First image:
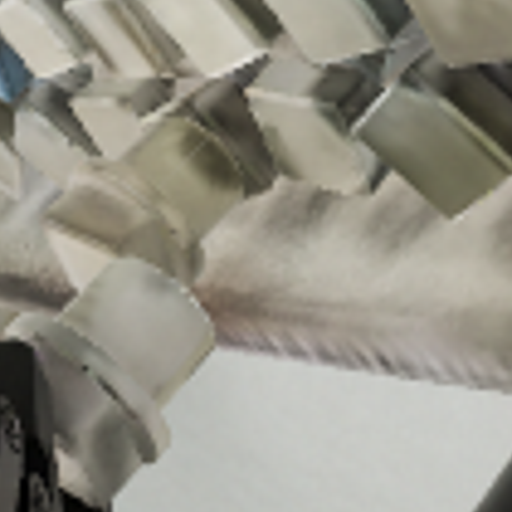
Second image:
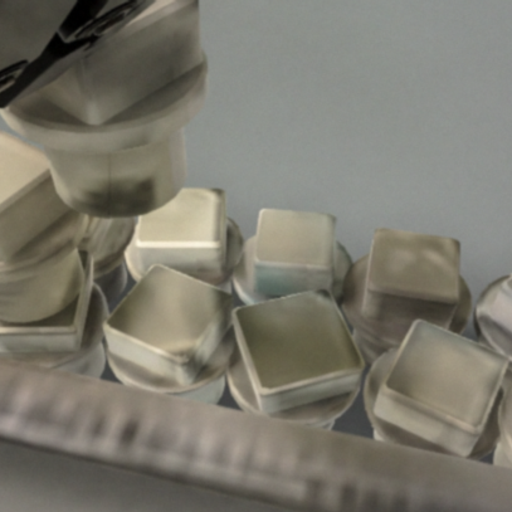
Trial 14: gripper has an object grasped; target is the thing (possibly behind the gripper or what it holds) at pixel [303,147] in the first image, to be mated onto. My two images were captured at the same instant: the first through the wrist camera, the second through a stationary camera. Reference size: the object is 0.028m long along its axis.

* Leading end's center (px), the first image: (164, 302)
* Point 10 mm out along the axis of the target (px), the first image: (264, 191)
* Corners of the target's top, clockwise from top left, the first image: (239, 91), (333, 110), (367, 205), (276, 181)
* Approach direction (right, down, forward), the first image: [0.68, -0.61, 0.40]
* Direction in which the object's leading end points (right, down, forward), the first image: [0.66, -0.63, 0.41]
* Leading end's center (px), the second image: (122, 177)
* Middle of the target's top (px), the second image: (168, 306)
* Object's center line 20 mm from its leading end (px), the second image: (99, 57)
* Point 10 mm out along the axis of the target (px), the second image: (163, 270)
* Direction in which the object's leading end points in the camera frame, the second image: [-0.05, 0.62, 0.78]
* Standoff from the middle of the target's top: 31.9 mm
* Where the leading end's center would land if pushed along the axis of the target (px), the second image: (148, 311)
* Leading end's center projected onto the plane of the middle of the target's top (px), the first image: (295, 158)
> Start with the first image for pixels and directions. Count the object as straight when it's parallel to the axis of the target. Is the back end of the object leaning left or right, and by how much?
Right, 2°
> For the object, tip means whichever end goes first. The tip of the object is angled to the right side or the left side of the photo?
It is angled to the left side.
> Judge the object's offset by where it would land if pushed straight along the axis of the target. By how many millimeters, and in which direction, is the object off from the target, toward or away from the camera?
3.9 mm away from the camera
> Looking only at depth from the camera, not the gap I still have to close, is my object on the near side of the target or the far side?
It's on the far side.
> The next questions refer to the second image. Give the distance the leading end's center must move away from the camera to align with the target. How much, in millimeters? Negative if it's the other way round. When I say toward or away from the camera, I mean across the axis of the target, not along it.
0.4
